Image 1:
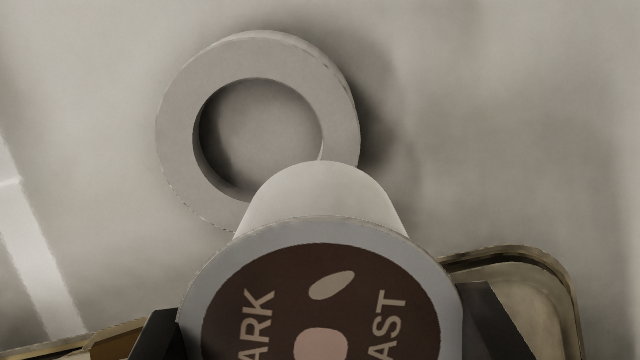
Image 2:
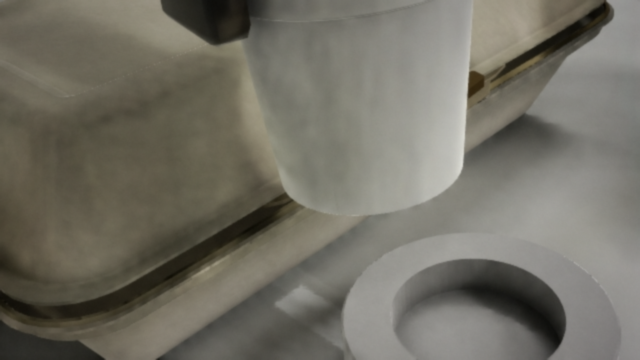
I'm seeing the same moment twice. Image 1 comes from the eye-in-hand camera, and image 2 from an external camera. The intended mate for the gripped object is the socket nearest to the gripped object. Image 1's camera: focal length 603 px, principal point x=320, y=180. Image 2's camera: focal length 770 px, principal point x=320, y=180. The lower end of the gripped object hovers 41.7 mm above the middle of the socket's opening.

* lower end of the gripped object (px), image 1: x=320, y=229
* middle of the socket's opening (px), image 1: x=257, y=142
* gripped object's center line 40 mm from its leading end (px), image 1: x=320, y=333
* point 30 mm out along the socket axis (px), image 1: x=245, y=173
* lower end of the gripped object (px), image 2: x=371, y=167
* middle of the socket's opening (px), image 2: x=476, y=313
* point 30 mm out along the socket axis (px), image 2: x=479, y=206
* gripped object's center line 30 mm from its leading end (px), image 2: x=354, y=24
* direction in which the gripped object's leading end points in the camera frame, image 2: [0.13, 0.87, 0.47]
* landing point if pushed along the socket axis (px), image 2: x=381, y=320
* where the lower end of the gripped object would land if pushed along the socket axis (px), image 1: x=320, y=175
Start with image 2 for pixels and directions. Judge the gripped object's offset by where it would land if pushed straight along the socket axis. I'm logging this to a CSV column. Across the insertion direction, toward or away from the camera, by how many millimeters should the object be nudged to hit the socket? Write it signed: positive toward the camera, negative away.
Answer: -3
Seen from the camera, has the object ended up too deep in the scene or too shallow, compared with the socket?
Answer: Too shallow
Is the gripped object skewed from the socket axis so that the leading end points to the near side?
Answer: yes
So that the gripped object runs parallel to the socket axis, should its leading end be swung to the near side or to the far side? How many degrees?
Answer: far side, 4°
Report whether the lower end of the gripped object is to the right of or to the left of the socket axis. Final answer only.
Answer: left
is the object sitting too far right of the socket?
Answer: no
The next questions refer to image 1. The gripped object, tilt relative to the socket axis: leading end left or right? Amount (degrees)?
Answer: left, 1°
